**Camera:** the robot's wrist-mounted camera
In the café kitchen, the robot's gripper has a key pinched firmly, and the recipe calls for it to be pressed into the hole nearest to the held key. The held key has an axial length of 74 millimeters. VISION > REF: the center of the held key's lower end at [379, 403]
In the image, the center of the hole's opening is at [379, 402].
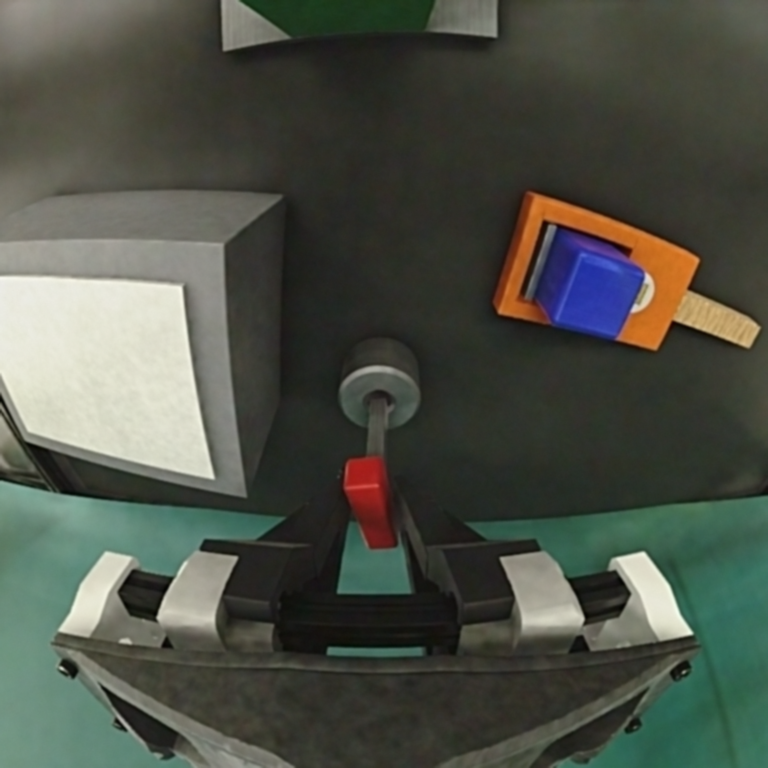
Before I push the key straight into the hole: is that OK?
Yes. It's lined up and straight, so push it straight in.
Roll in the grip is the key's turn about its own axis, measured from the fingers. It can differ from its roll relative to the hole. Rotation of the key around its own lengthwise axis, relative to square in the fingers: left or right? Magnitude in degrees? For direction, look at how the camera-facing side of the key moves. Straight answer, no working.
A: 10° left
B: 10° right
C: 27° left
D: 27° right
A
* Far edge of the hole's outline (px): [378, 414]
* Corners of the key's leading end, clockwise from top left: [370, 398], [385, 397], [388, 408], [373, 410]
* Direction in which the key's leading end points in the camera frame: [0.02, -0.60, 0.80]
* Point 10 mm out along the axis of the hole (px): [378, 415]
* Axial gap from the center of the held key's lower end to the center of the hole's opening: 1.0 mm
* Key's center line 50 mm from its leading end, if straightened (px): [375, 478]
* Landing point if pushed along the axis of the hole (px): [379, 402]
